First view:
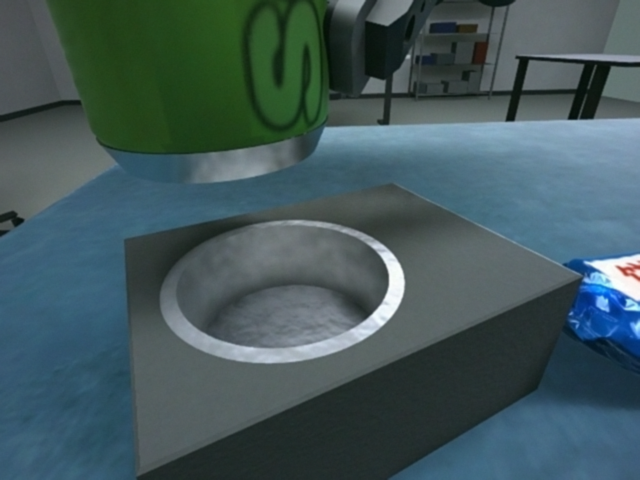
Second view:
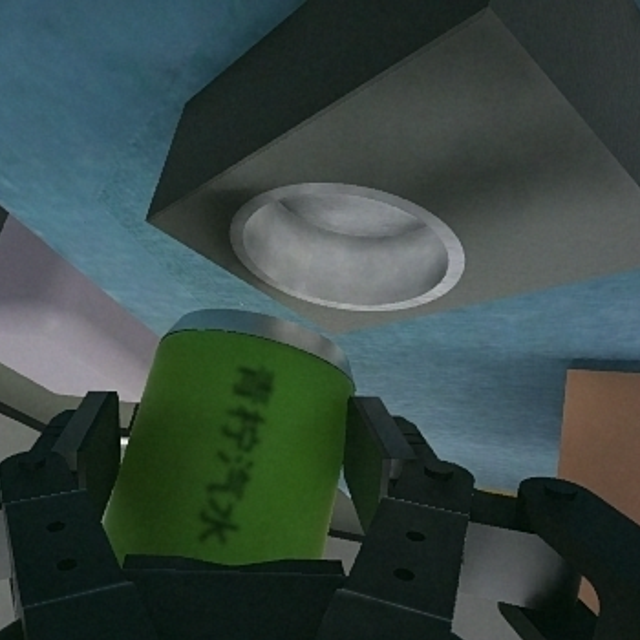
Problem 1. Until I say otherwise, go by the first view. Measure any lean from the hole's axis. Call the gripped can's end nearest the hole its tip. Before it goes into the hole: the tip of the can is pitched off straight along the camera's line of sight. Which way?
Away from the lens
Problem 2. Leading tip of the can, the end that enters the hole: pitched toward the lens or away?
Away
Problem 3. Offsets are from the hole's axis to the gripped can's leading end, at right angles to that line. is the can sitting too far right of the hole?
no
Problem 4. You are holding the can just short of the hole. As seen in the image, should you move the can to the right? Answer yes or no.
Yes
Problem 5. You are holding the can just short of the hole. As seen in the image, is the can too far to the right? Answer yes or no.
No
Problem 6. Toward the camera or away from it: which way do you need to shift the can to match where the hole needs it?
Toward
